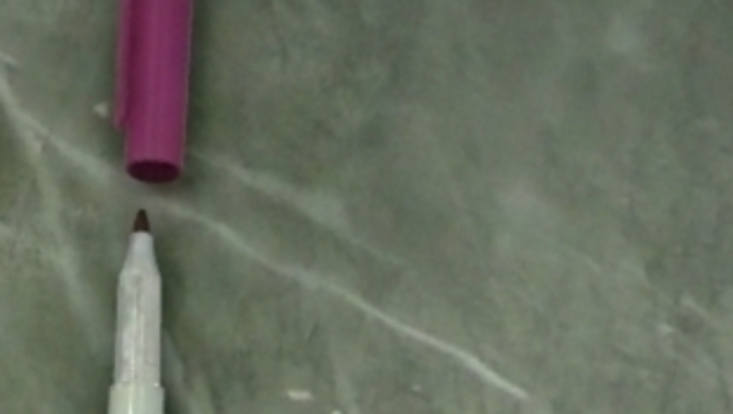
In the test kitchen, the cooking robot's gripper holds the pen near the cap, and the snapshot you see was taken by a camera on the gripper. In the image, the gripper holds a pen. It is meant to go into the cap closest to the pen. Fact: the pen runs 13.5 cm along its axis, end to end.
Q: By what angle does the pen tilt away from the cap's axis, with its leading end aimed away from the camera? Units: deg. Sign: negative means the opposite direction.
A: 7

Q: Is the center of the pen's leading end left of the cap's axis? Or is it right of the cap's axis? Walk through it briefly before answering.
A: Leading end at (141, 209), cap at (153, 171)
Gap along the axis ≈ 6.3 mm
Pushed straight in, it lands at (143, 175)
Its miss has a component of 10.3 px left
Scale that way ≈ 5.28 px/mm
Offset = 10.3 / 5.28 = 2.0 mm
=> Left

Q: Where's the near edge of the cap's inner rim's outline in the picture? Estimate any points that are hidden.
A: (154, 160)

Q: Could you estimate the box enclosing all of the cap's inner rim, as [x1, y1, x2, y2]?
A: [129, 160, 178, 182]

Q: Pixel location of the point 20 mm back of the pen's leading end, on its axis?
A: (138, 310)

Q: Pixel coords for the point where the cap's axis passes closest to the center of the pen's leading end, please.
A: (152, 205)
